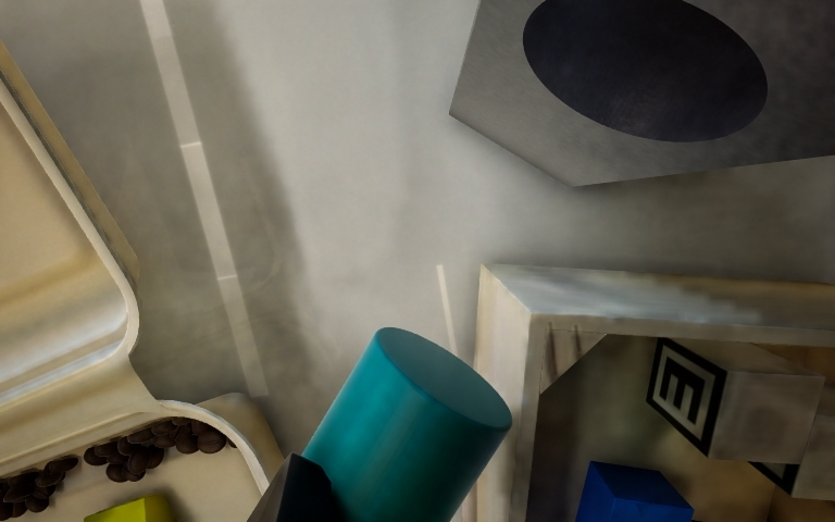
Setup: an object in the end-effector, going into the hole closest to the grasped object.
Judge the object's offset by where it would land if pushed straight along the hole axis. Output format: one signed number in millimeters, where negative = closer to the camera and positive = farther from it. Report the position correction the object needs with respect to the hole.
-2.6

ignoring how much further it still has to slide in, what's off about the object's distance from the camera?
it's too far

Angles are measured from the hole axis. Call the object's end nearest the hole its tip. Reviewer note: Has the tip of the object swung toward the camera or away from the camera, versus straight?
The tip has swung 5° away from the camera.
